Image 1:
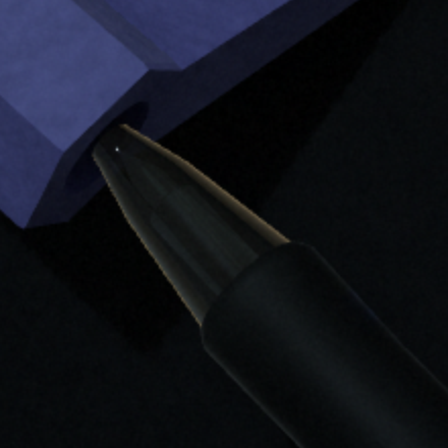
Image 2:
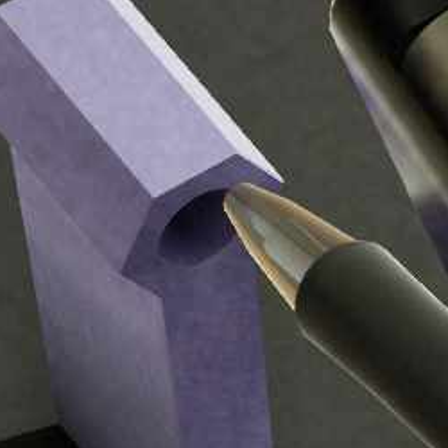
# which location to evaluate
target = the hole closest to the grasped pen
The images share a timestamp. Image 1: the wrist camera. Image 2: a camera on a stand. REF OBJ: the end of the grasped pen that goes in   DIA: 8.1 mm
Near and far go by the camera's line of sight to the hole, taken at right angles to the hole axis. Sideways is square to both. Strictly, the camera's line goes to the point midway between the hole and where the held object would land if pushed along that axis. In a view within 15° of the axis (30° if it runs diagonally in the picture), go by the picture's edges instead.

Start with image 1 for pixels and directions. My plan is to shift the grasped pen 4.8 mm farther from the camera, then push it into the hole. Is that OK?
No. Swing the grasped pen's rear end 3.8 degrees up in the image and 8.9 degrees farther from the camera, pivoting on its leading end. Then make that move, and push it straight in.
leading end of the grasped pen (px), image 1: [110, 141]
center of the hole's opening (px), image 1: [106, 148]
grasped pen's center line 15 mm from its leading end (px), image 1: [235, 271]
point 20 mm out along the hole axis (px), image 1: [289, 312]
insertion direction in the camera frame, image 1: [-0.71, -0.64, 0.31]
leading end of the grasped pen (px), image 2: [238, 198]
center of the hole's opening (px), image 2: [202, 228]
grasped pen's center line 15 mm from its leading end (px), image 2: [327, 275]
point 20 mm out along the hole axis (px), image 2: [313, 360]
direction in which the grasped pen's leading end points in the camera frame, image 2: [-0.60, -0.52, 0.60]
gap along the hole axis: 1.1 mm
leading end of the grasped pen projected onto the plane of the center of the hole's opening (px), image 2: [232, 191]
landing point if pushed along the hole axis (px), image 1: [100, 133]

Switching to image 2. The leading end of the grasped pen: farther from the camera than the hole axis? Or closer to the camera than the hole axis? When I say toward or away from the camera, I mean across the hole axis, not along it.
closer

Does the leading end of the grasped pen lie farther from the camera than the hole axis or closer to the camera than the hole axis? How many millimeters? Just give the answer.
1.5 mm closer
